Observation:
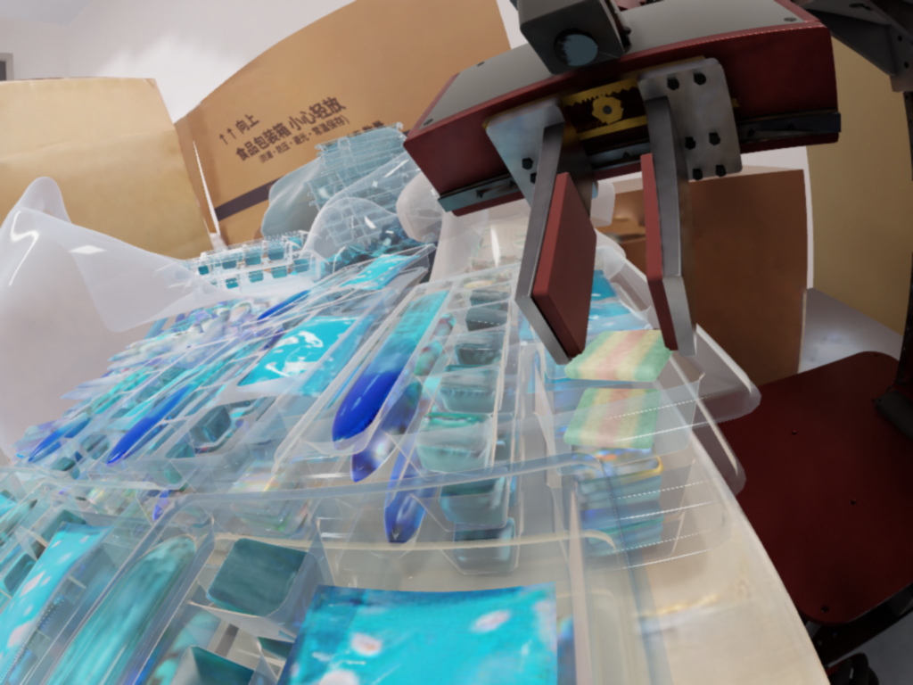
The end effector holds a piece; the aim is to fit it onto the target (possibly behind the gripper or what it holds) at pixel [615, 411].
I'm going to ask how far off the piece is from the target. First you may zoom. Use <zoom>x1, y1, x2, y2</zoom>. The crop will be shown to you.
<zoom>540, 270, 790, 520</zoom>
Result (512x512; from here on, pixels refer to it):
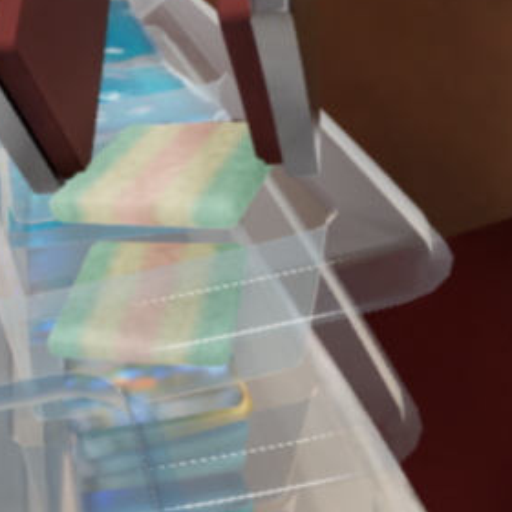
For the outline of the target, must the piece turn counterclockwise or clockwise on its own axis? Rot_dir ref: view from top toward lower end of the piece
Counterclockwise
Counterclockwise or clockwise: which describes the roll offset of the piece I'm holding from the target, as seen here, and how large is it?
Clockwise, 12°.
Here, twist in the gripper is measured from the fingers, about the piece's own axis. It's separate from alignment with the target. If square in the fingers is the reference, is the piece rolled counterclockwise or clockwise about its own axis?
Clockwise
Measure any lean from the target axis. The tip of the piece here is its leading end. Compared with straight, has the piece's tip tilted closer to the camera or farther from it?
Closer to the camera.
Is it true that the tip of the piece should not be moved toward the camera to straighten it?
Yes
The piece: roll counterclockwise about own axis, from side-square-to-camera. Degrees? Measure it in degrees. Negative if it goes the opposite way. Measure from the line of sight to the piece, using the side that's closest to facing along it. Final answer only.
-25
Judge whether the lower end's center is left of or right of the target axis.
Right
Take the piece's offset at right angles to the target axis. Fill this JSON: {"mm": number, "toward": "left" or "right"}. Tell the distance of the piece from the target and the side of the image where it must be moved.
{"mm": 3.7, "toward": "left"}
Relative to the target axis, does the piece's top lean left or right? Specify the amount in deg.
Left, 3°
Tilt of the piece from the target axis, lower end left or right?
Right
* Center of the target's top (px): (153, 288)
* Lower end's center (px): (176, 182)
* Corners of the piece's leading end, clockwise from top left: (50, 223), (130, 145), (289, 143), (235, 231)
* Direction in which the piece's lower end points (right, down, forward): [0.28, 0.92, 0.26]
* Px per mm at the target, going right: 8.4
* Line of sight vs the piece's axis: 67°
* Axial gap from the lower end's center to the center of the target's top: 14.2 mm
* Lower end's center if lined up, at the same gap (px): (142, 181)
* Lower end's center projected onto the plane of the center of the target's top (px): (184, 290)
